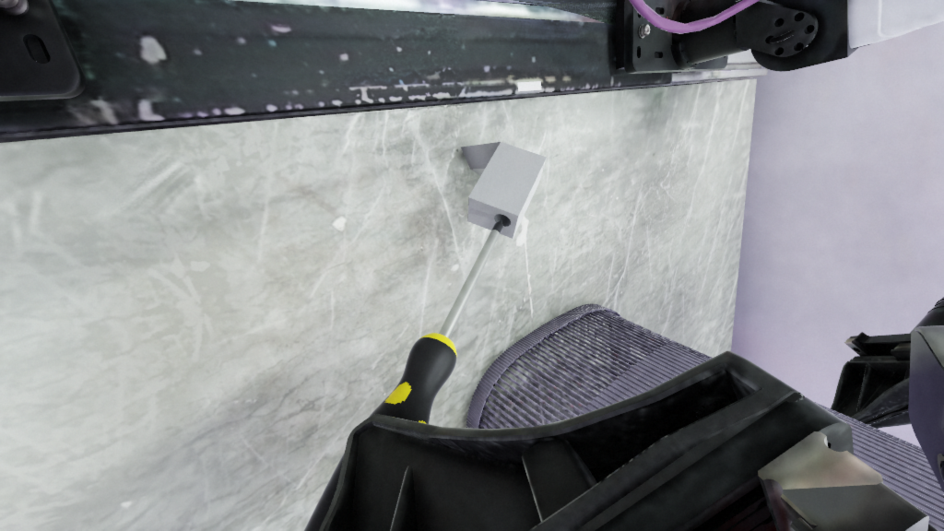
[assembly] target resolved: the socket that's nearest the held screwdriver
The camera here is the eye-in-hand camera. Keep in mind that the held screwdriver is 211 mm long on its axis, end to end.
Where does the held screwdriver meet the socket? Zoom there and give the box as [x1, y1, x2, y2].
[440, 170, 540, 270]
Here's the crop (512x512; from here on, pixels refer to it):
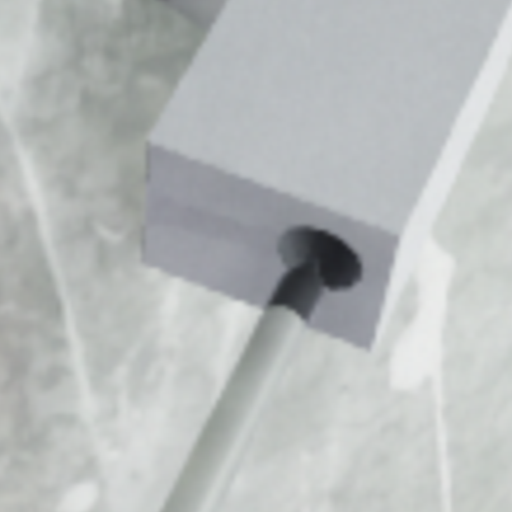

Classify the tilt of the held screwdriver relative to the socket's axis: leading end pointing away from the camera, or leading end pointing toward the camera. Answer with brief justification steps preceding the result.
Leading end at (313, 261)
30 mm back along its center line: (243, 405)
If it were straight, that would be at (224, 440)
The difference has a component of 32.7 px toward the camera
At about 4.22 px/mm, that's 32.7 / 4.22 = 7.7 mm
Its rear end leans asin(7.7 / 30) = 15° that way, so its leading end points away from the camera
Final answer: away

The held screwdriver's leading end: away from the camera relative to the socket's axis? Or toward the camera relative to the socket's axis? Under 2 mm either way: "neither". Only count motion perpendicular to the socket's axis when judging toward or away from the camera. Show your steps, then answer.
Leading end at (313, 261), socket at (319, 258)
Gap along the axis ≈ 0.8 mm
Pushed straight in, it lands at (316, 257)
Its miss has a component of 0.0 px toward the camera
Scale that way ≈ 4.59 px/mm
Offset = 0.0 / 4.59 = 0.0 mm
Final answer: neither
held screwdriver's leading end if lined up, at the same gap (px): (317, 263)
